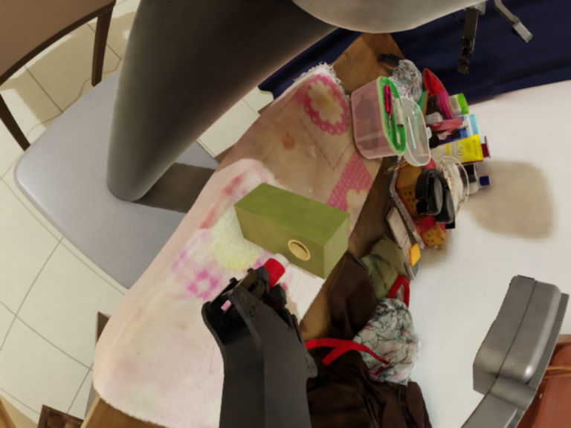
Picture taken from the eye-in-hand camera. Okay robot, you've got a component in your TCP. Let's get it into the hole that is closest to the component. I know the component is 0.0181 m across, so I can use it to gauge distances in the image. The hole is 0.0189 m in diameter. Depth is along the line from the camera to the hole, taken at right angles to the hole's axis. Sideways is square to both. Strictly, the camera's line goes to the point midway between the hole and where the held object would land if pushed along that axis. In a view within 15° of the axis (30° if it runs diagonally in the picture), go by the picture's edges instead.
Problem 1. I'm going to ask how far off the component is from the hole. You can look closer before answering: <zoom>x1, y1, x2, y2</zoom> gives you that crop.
<zoom>230, 230, 330, 330</zoom>
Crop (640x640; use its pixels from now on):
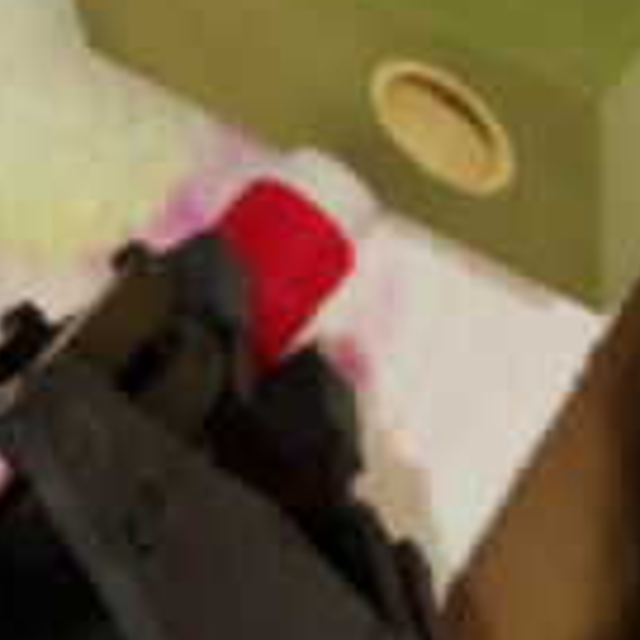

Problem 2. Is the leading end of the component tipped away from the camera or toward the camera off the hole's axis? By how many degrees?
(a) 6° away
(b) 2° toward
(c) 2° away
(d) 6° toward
d

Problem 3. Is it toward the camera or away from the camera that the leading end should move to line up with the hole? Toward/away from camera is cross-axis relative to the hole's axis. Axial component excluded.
Toward

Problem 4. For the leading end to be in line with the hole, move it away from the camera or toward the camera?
Toward

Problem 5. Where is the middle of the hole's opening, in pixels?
x=441, y=128

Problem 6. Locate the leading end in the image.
x=337, y=184

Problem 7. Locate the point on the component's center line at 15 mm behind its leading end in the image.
x=267, y=264

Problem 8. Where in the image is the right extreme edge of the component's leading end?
x=378, y=219

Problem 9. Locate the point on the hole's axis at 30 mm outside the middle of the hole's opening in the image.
x=300, y=284

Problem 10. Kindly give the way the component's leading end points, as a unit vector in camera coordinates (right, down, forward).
[0.61, -0.64, 0.47]

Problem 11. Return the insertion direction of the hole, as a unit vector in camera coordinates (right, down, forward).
[0.60, -0.57, 0.56]

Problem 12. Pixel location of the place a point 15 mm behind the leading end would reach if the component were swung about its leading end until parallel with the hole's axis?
x=267, y=259

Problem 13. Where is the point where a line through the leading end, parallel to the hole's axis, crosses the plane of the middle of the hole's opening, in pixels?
x=383, y=134

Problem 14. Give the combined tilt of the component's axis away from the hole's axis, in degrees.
7°
